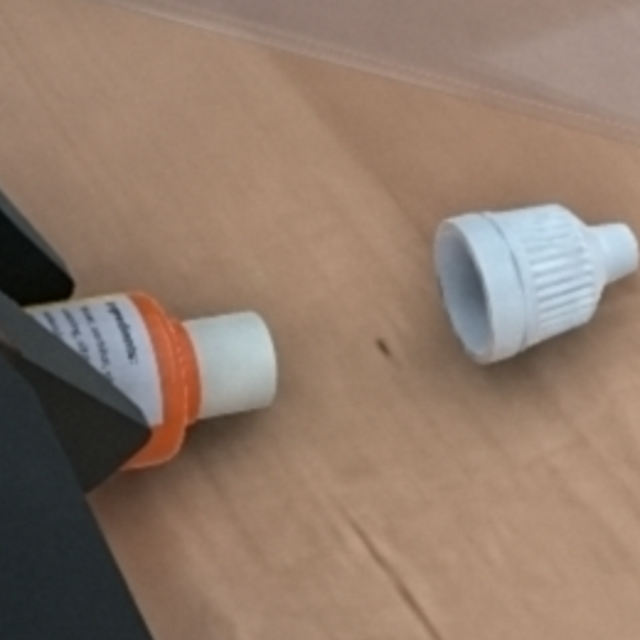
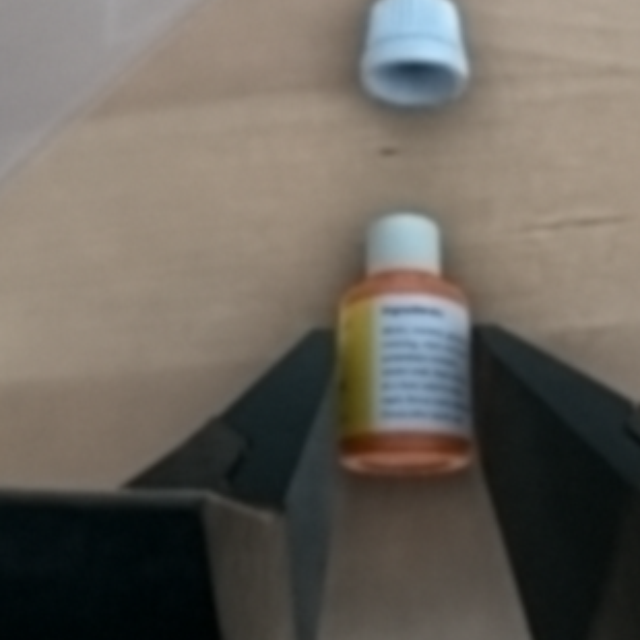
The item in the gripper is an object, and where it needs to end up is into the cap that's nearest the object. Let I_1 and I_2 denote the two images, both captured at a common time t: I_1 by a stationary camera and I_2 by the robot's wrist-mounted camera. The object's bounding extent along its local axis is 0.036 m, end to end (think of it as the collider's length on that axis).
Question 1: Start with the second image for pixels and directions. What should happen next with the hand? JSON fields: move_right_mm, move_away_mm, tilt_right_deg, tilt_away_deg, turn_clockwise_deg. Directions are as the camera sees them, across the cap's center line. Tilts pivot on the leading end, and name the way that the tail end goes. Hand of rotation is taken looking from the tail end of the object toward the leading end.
{"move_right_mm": 1.7, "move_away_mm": -3.2, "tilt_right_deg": -2, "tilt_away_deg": 10, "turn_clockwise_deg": 0}
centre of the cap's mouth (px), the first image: [462, 292]
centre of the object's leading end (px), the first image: [257, 359]
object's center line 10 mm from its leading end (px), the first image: [171, 373]
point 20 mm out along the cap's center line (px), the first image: [297, 338]
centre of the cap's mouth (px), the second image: [414, 83]
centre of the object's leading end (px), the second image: [402, 231]
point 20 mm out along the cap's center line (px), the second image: [414, 199]
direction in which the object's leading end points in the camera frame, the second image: [0.03, -0.93, 0.36]
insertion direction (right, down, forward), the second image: [0.04, -0.98, 0.19]
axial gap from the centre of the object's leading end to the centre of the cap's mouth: 24 mm
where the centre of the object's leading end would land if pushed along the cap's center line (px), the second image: [404, 92]
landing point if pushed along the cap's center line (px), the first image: [456, 303]
